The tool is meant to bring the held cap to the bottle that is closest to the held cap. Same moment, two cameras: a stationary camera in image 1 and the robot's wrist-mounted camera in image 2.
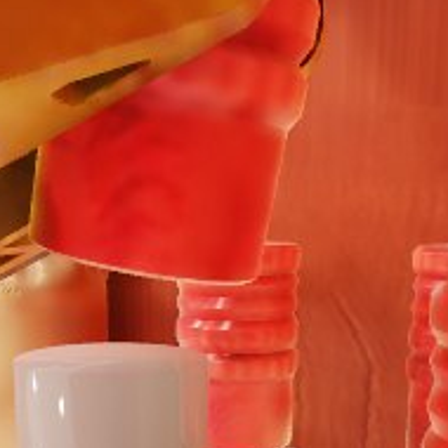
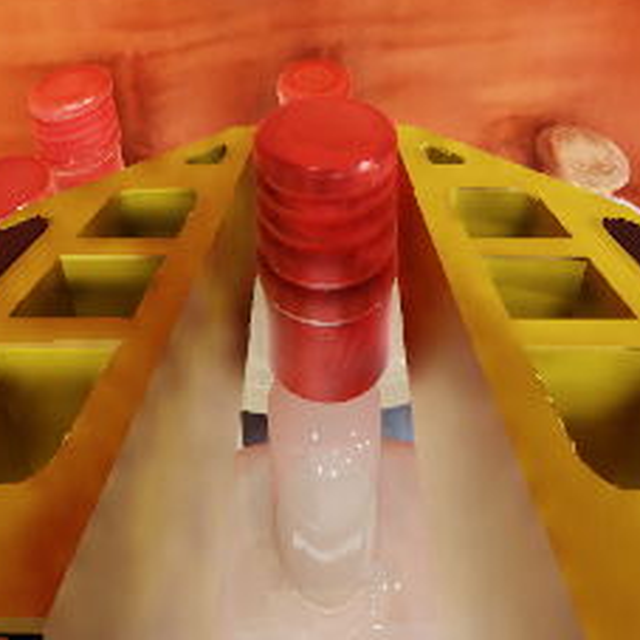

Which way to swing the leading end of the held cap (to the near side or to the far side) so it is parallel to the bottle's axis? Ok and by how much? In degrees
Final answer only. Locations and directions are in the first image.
near side, 4 degrees
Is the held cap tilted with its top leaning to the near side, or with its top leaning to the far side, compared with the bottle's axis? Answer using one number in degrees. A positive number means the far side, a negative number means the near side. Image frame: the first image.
-4
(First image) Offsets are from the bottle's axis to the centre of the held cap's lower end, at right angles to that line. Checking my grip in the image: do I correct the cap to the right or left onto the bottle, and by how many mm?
Left, 3.2 mm
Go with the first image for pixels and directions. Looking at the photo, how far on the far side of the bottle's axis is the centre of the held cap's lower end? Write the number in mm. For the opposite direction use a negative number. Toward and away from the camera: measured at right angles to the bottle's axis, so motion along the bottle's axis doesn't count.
-2.1
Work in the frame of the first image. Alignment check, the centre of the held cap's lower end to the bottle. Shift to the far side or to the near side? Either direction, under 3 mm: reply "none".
none
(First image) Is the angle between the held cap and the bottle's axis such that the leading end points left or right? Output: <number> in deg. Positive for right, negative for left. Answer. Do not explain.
-10
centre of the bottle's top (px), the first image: (112, 357)
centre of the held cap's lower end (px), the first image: (144, 261)
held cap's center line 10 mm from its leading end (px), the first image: (162, 145)
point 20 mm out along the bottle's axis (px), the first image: (105, 134)
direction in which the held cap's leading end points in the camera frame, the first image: [-0.18, 0.94, 0.30]
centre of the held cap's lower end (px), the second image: (328, 338)
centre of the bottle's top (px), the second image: (324, 403)
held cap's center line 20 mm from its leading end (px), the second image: (326, 225)
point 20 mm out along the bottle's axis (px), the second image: (321, 314)
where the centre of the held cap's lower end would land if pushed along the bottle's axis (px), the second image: (329, 376)
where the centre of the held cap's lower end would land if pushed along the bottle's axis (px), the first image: (145, 360)
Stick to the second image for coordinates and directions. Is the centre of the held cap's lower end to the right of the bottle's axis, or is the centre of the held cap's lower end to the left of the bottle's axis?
right
